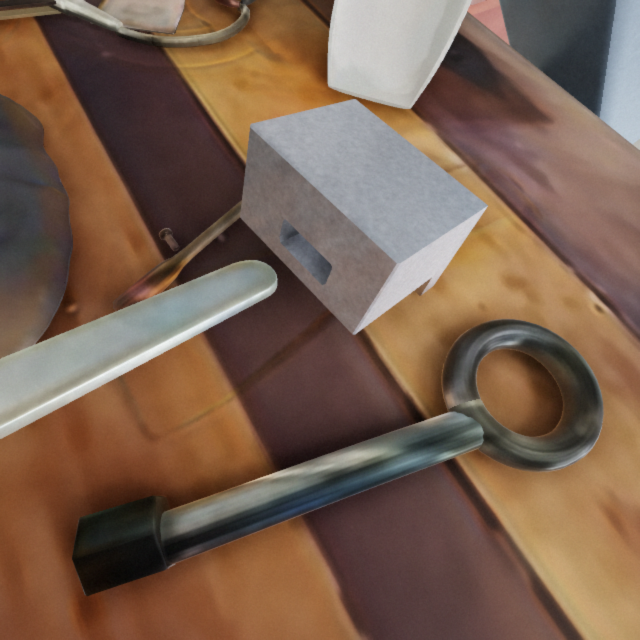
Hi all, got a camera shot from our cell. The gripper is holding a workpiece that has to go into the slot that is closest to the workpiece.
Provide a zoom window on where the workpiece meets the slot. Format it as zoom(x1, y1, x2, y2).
zoom(0, 80, 390, 470)
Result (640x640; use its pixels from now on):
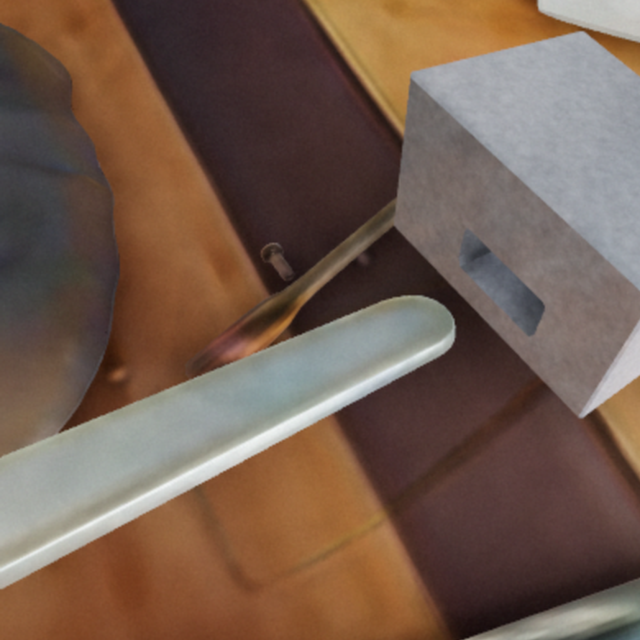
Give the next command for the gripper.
Roll the workpiece 14.6 degrees clockwise, as seen from its rear end. Then guide it straight in.
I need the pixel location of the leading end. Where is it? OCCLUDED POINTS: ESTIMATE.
(444, 312)
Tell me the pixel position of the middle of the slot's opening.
(499, 283)
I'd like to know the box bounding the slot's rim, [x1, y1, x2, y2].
[456, 225, 546, 340]
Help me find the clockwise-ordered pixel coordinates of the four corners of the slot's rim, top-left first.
(465, 225), (546, 305), (531, 340), (456, 263)
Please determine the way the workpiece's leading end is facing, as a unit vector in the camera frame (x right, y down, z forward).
[0.72, -0.44, 0.54]
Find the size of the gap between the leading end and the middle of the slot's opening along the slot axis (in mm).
12
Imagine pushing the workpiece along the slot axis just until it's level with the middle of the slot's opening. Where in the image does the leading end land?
(498, 284)
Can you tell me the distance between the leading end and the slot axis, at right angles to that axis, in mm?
0
